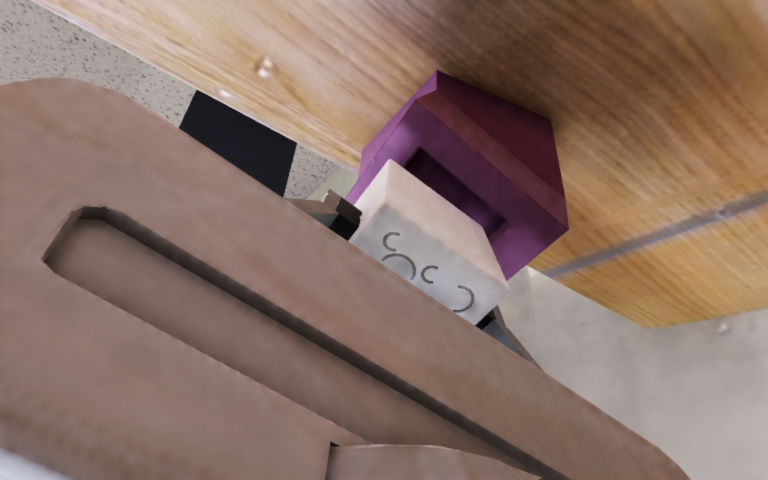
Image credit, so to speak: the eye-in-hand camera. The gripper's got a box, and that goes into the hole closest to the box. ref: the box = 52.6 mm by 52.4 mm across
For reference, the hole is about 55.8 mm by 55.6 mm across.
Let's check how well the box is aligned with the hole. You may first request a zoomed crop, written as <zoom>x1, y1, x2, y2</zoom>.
<zoom>270, 60, 610, 400</zoom>
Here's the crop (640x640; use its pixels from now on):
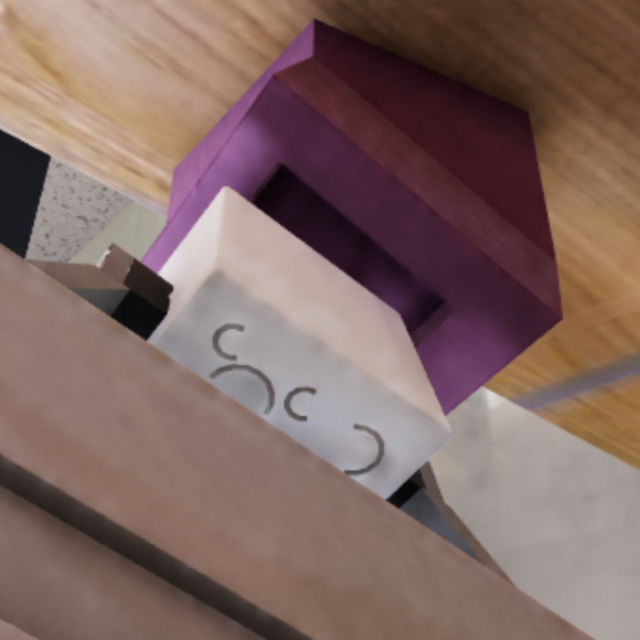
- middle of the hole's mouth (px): (297, 312)
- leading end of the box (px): (247, 332)
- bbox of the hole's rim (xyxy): [160, 160, 456, 442]
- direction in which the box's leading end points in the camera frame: [0.04, -0.43, 0.90]
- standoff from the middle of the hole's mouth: 17 mm
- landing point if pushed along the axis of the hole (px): (266, 306)
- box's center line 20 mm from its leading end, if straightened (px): (219, 369)
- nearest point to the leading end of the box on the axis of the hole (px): (280, 339)
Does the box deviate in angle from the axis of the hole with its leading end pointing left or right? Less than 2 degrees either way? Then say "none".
left
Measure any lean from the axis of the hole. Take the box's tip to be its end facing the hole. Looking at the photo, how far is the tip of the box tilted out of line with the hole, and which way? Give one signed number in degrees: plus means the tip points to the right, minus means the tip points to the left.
-18°
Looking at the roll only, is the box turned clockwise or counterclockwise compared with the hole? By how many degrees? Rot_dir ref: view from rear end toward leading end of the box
clockwise, 1 degree
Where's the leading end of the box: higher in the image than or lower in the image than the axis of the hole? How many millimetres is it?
0 mm
